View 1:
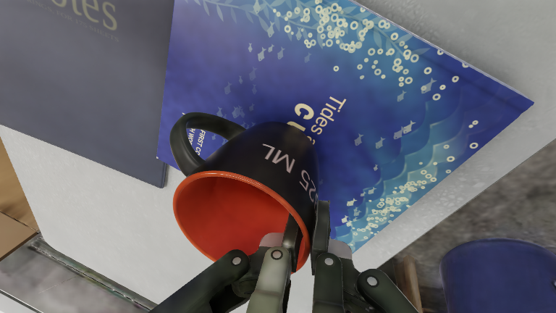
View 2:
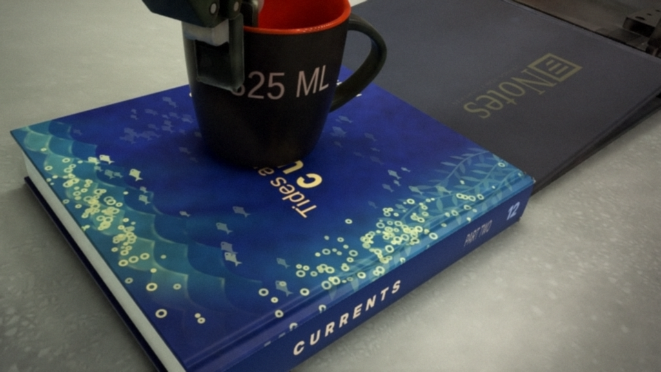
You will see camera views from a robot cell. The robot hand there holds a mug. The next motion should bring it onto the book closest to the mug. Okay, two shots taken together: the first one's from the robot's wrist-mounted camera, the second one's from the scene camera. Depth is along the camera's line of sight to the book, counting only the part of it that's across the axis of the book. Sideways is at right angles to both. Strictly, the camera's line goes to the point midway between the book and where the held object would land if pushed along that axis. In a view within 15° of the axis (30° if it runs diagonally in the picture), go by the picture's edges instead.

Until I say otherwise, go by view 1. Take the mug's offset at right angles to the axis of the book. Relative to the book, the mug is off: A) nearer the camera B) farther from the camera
B
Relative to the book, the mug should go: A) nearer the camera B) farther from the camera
A
